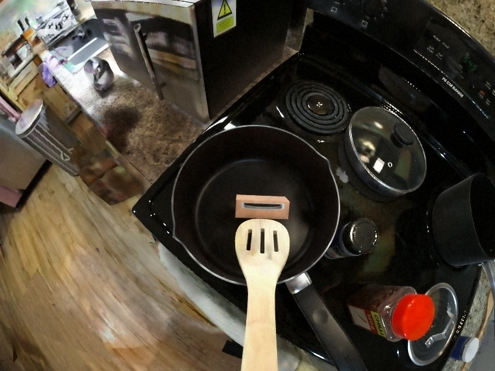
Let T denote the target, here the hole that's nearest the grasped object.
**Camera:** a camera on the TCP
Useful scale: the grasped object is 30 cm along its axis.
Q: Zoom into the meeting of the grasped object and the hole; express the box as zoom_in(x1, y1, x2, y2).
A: zoom_in(170, 170, 360, 360)
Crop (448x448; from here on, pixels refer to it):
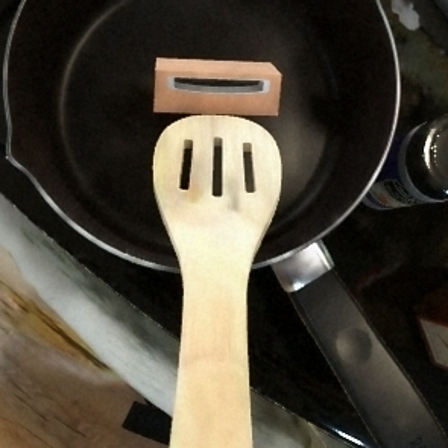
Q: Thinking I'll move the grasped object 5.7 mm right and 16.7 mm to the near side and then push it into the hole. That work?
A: No. Swing the grasped object's back end 8.7 degrees right and 9.5 degrees to the near side, pivoting on its leading end. Then make that move, and push it straight in.
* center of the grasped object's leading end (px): (218,119)
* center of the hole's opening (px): (218,86)
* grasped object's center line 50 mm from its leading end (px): (218,175)
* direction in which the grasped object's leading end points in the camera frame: [0.07, -0.35, 0.93]
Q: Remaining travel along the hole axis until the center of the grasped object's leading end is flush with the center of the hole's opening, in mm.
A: Unclear at this size: about 0 to 18 mm. A closer look would settle it.
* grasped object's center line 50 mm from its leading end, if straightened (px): (229,154)
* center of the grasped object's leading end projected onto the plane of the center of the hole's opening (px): (218,118)
